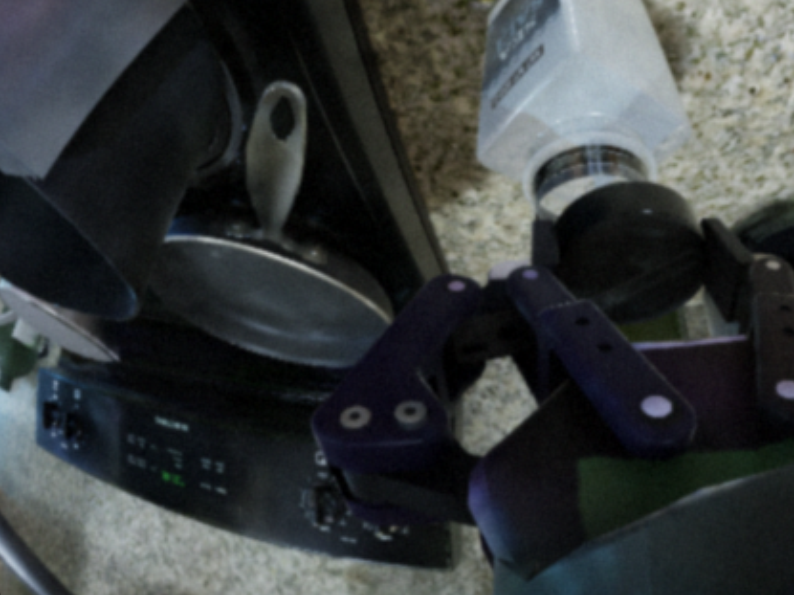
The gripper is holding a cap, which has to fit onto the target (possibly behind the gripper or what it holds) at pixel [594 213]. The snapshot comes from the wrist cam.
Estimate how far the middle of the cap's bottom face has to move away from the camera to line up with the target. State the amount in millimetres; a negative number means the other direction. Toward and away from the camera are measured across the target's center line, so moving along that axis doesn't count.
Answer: +2.7

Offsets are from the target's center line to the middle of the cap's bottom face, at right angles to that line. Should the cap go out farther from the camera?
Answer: Yes

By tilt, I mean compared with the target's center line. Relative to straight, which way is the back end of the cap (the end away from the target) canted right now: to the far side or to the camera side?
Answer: Camera side

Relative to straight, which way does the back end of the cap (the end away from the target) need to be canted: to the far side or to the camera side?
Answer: Far side
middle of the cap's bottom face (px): [625, 239]
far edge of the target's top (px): [600, 246]
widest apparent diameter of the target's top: 125 px
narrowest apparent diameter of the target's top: 73 px
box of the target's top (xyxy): [531, 172, 655, 247]
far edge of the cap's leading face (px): [630, 286]
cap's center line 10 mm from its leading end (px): [629, 259]
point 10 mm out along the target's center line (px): [597, 235]
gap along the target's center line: 15.6 mm
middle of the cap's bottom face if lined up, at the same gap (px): [598, 247]
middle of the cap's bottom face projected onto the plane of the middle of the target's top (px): [619, 205]
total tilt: 13°
